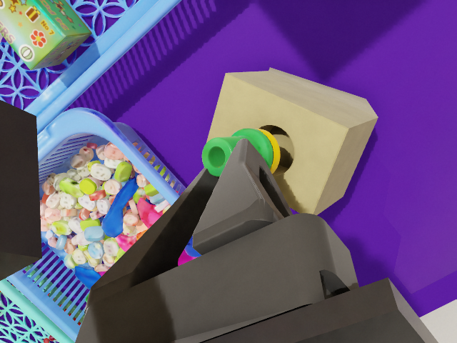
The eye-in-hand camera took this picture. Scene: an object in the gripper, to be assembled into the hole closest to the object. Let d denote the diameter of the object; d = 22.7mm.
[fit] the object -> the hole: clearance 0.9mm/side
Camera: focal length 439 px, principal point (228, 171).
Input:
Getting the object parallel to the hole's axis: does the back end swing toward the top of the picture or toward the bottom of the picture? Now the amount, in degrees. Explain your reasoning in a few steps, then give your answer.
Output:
Leading end at (258, 154)
30 mm back along its center line: (218, 157)
If it were straight, that would be at (219, 167)
The difference has a component of 10.3 px toward the top of the picture
At about 2.56 px/mm, that's 10.3 / 2.56 = 4.0 mm
Its back end leans asin(4.0 / 30) = 8° that way, so its leading end points toward the bottom of the picture
Answer: 8° down

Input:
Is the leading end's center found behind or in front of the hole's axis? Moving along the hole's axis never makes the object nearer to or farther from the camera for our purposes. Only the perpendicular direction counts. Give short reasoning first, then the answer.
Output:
Leading end at (258, 154), hole at (270, 150)
Gap along the axis ≈ 15.8 mm
Pushed straight in, it lands at (275, 148)
Its miss has a component of 5.0 px toward the viewer
Scale that way ≈ 1.82 px/mm
Offset = 5.0 / 1.82 = 2.7 mm
Answer: In front
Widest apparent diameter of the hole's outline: 51 px
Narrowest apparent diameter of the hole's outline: 44 px
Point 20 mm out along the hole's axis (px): (248, 158)
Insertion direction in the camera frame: [0.56, -0.21, 0.80]
